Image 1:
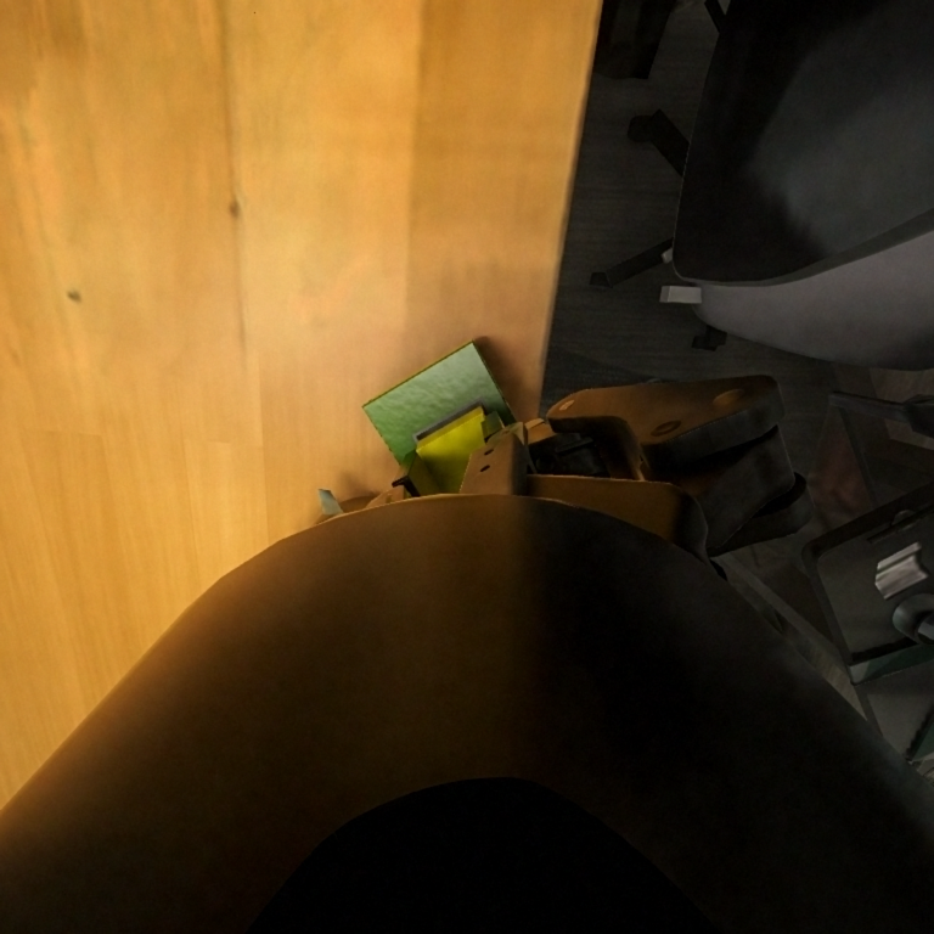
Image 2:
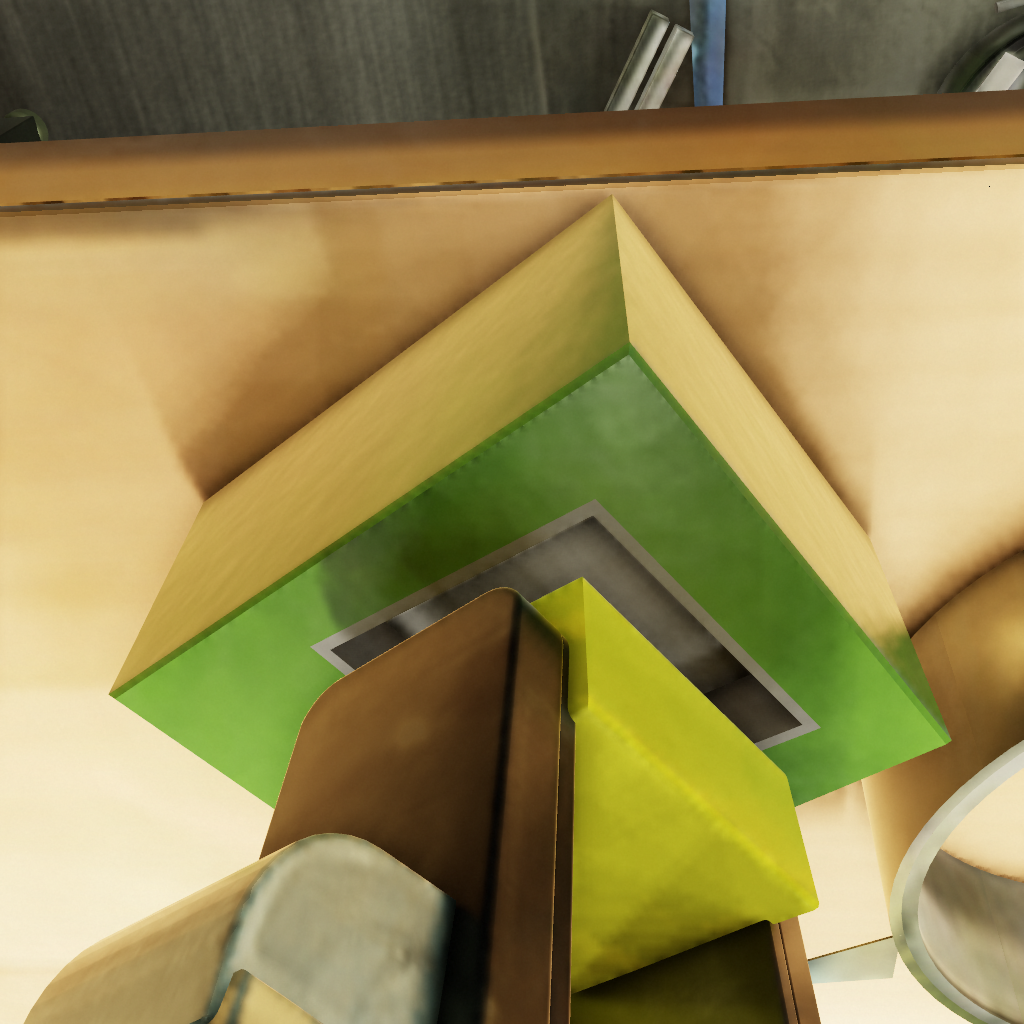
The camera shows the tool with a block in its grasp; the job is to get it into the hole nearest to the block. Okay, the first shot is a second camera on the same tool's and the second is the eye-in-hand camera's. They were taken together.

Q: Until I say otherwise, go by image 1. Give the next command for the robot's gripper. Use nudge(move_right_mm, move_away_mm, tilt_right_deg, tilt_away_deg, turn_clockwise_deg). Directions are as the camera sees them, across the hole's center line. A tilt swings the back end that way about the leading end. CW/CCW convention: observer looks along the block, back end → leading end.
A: nudge(-0.1, 0.6, -2, -1, 0)
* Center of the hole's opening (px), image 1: [463, 448]
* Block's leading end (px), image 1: [463, 451]
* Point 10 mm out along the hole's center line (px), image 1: [462, 455]
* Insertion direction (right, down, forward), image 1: [0.01, -0.32, 0.95]
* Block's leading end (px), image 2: [564, 734]
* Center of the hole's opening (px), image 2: [570, 688]
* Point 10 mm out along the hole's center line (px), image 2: [571, 773]
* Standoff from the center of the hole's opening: 6 mm
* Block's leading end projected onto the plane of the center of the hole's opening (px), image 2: [563, 687]
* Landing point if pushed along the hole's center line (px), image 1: [463, 447]
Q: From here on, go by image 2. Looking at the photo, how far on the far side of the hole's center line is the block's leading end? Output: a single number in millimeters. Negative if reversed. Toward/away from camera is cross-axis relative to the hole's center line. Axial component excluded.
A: 0
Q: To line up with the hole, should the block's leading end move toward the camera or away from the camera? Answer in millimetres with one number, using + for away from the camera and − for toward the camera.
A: 0
